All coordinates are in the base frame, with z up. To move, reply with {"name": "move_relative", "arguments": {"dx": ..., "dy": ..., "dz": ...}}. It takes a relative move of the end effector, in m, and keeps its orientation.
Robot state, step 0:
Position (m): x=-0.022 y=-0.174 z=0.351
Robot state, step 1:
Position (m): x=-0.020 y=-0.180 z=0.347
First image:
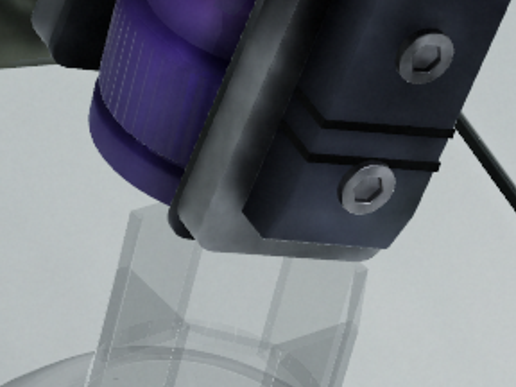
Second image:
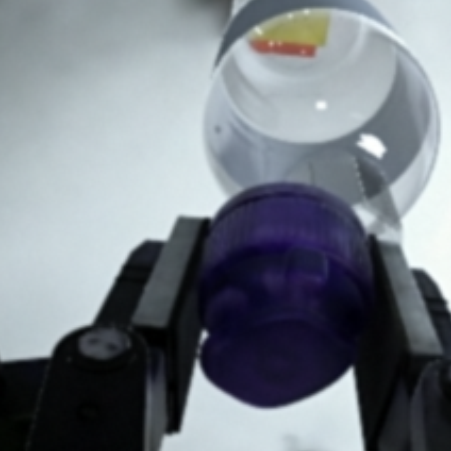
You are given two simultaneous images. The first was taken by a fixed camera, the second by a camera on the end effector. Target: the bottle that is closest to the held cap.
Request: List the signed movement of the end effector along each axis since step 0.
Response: x=0.002 y=-0.006 z=-0.004
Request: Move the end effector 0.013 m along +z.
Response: {"name": "move_relative", "arguments": {"dx": 0.000, "dy": 0.000, "dz": 0.013}}
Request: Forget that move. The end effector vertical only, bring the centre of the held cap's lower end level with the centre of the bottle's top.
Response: {"name": "move_relative", "arguments": {"dx": 0.000, "dy": 0.000, "dz": -0.005}}
